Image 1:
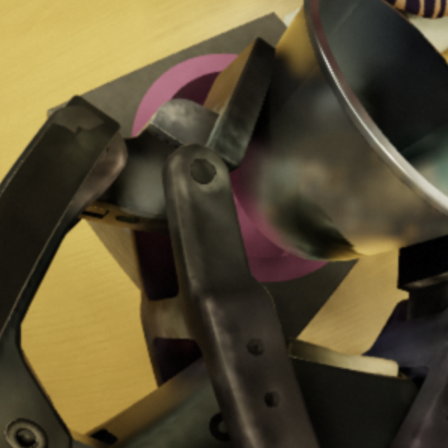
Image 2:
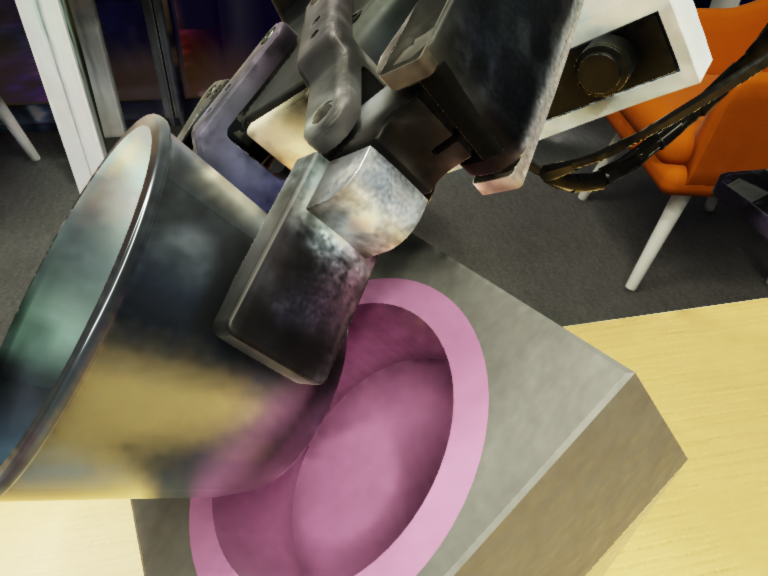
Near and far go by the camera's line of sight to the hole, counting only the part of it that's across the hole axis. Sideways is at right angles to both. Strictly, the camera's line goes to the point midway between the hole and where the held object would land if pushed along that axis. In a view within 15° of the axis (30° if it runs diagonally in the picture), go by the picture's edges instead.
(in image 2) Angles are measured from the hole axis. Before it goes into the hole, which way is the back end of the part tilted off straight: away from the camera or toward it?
The back end is tilted 6° away from the camera.
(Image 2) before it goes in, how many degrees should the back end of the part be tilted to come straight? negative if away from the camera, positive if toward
+6°
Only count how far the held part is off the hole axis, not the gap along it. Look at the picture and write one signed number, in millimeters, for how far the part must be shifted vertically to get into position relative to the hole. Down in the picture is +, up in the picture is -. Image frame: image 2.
+5.4 mm
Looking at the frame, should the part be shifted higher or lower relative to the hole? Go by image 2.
Lower
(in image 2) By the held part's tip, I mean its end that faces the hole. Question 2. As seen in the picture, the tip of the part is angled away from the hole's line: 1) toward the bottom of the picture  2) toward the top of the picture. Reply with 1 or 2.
2
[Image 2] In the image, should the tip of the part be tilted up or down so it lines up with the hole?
down
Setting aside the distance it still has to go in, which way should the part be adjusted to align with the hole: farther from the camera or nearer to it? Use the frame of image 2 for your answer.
Nearer
